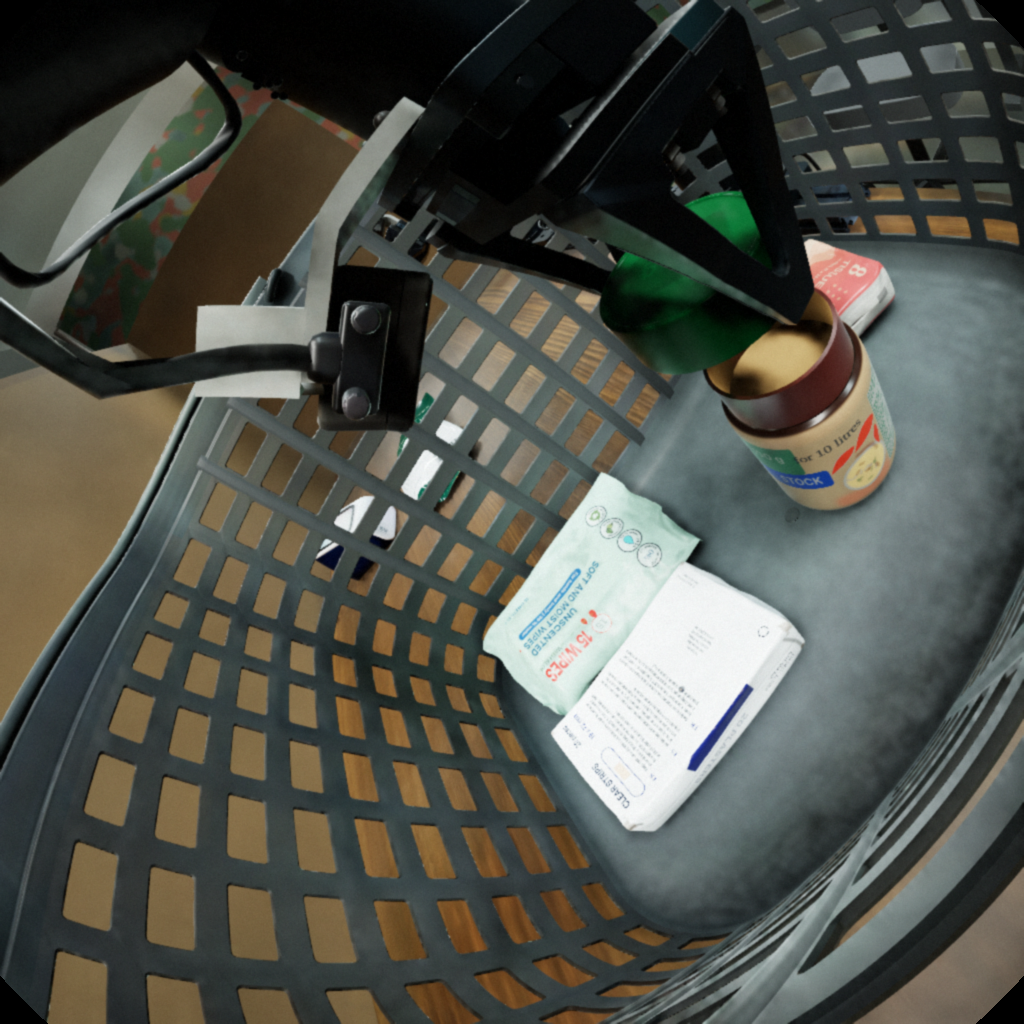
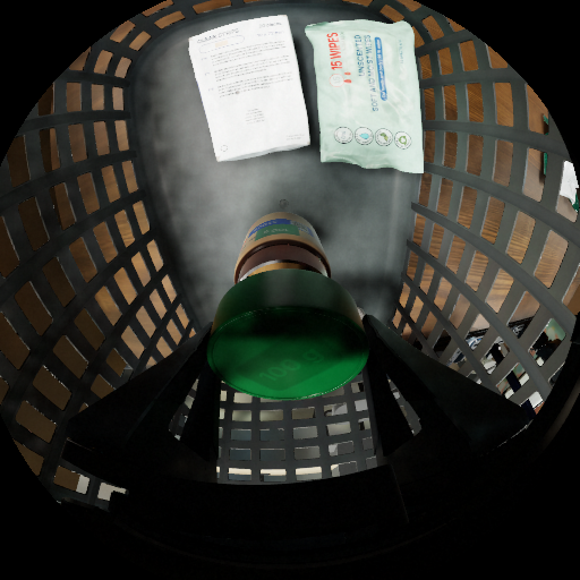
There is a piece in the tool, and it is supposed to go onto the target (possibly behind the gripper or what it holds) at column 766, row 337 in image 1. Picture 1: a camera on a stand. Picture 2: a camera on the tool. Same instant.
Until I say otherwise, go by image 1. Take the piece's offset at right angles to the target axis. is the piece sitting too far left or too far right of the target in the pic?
too far left
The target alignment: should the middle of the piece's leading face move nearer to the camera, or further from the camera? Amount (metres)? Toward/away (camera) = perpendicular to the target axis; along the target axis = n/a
further, 0.0034 m
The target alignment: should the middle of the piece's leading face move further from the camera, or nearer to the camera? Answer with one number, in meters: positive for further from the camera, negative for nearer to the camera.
0.0034
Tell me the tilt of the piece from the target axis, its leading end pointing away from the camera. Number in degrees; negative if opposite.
1
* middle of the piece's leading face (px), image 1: (711, 297)
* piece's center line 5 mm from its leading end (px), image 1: (702, 287)
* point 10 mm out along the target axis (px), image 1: (753, 318)
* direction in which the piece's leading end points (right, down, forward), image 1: [0.74, 0.44, 0.51]
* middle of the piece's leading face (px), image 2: (287, 330)
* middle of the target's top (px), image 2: (283, 303)
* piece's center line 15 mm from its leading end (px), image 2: (288, 356)
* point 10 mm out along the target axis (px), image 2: (284, 315)
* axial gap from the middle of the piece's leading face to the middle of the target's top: 0.0297 m
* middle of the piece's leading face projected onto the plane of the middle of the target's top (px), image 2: (285, 292)
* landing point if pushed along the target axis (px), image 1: (753, 353)
